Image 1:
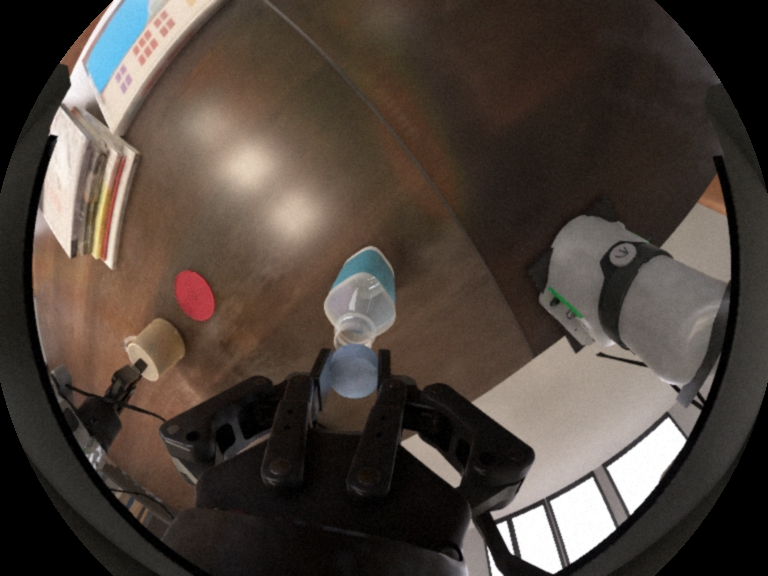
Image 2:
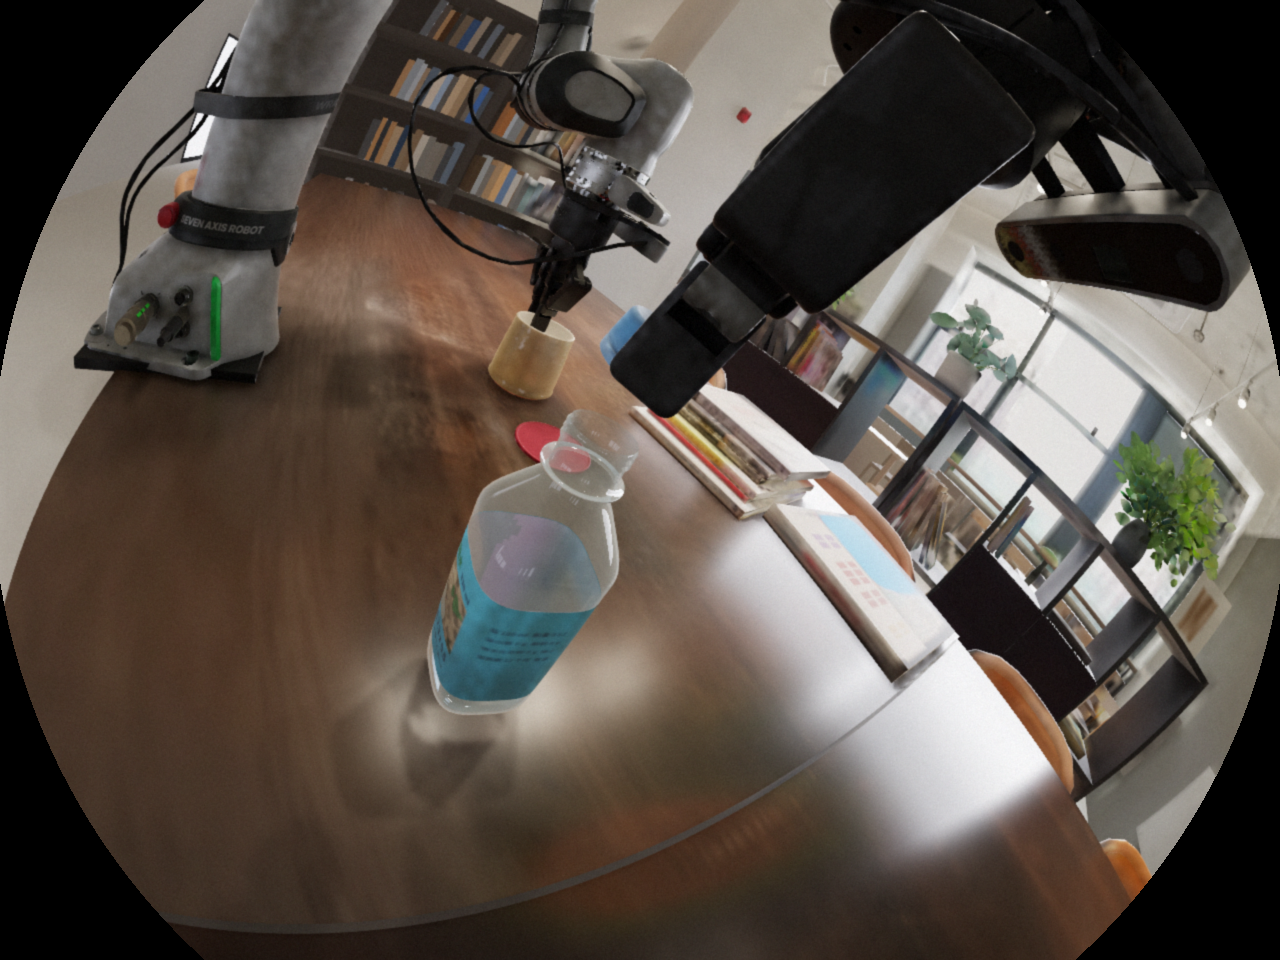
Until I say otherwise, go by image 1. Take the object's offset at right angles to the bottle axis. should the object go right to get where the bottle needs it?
no
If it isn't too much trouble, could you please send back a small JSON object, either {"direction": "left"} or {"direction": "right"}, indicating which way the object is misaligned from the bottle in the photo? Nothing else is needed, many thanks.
{"direction": "right"}
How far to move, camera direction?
1 mm away from the camera.
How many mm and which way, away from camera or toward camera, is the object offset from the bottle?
1 mm toward the camera.
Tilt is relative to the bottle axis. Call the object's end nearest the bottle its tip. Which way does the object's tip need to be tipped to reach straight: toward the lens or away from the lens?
Toward the lens, by 12°.
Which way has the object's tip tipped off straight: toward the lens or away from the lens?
Away from the lens, by 12°.
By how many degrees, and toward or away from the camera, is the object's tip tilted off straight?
12 degrees, away from the camera.
